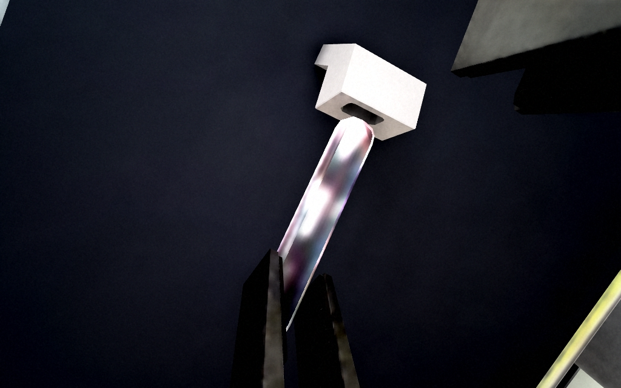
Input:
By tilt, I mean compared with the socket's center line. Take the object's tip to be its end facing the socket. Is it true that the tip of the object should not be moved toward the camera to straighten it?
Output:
Yes
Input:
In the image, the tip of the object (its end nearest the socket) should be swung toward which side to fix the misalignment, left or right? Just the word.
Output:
left
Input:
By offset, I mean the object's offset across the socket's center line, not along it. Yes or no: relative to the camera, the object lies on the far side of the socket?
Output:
No
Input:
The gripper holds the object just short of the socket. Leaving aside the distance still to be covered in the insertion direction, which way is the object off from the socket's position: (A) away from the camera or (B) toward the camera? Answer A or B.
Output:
B
